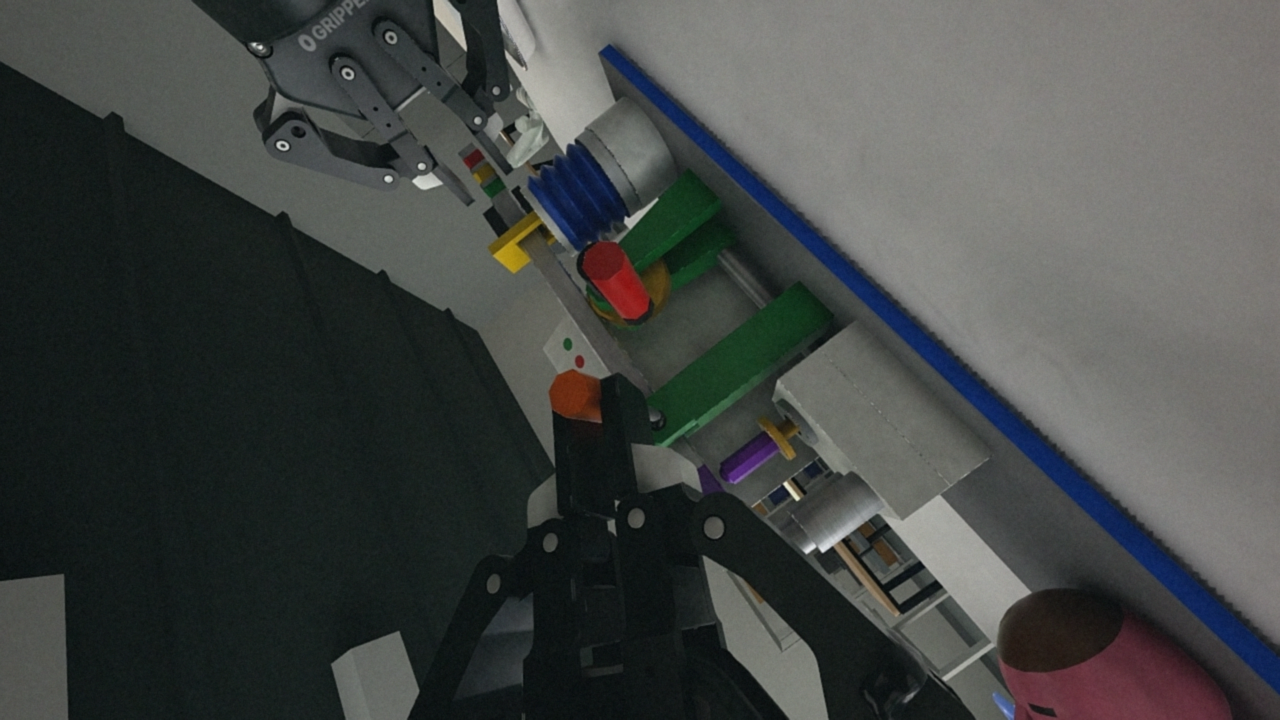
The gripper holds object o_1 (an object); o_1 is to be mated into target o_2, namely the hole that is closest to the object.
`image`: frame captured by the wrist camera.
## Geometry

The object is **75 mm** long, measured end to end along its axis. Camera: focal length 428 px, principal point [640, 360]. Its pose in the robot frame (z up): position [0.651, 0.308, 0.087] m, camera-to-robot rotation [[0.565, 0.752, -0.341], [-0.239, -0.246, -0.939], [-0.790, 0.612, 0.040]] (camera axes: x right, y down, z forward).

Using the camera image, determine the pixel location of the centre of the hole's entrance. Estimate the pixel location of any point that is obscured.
[656, 420]
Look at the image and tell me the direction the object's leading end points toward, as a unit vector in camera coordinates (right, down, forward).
[0.38, 0.20, 0.90]
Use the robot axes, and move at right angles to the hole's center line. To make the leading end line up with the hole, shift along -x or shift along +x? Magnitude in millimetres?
-x, 2.4 mm
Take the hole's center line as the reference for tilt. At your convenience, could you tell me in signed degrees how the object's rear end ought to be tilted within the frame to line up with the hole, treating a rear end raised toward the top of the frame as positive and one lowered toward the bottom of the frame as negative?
+2°
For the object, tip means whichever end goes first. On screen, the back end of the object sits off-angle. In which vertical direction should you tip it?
Up
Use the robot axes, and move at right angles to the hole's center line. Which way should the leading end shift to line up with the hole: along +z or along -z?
+z
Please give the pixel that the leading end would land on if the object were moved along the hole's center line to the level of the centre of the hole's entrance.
[664, 419]
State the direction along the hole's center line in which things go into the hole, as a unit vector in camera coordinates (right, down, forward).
[0.24, 0.25, 0.94]
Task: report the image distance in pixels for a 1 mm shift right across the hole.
2.0
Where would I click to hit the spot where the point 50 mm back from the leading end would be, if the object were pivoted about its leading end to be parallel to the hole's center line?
[628, 396]
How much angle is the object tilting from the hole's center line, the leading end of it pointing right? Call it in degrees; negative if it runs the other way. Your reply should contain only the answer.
9
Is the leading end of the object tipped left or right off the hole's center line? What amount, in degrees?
right, 9°
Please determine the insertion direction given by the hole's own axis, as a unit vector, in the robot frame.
[0.00, -1.00, 0.00]
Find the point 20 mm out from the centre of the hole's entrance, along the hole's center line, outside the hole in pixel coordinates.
[646, 415]
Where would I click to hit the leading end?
[657, 415]
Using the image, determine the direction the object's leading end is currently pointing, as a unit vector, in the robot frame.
[0.06, -0.99, -0.14]
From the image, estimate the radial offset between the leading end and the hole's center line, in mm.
4.4 mm
